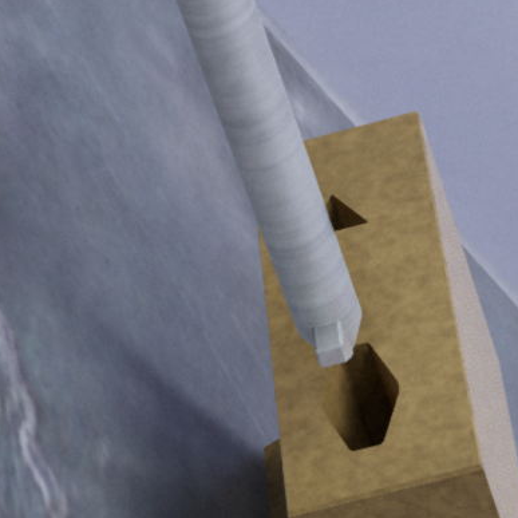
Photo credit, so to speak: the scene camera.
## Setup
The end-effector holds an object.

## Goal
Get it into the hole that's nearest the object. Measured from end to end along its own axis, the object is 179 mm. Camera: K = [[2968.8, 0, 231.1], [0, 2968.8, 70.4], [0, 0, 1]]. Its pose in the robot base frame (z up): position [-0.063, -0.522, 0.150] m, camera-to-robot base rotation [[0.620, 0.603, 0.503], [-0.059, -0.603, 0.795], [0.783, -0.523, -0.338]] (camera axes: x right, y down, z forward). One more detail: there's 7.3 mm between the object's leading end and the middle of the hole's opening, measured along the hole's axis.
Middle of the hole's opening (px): [359, 395]
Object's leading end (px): [338, 347]
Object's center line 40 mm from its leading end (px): [233, 52]
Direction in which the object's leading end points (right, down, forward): [0.27, 0.76, 0.58]
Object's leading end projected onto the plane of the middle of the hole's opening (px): [356, 395]
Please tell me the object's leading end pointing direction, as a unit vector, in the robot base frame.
[0.92, -0.01, -0.38]
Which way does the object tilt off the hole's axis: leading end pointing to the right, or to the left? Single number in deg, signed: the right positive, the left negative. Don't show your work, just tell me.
-0.3
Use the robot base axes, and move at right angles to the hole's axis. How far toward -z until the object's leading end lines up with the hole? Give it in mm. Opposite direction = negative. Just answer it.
-0.3
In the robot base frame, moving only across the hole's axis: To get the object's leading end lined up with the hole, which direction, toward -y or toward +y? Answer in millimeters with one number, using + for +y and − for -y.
-0.1
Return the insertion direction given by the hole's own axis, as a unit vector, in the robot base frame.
[0.93, 0.00, -0.38]
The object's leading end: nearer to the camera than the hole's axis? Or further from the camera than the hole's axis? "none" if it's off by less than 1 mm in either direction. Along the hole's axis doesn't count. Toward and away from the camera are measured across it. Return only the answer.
none
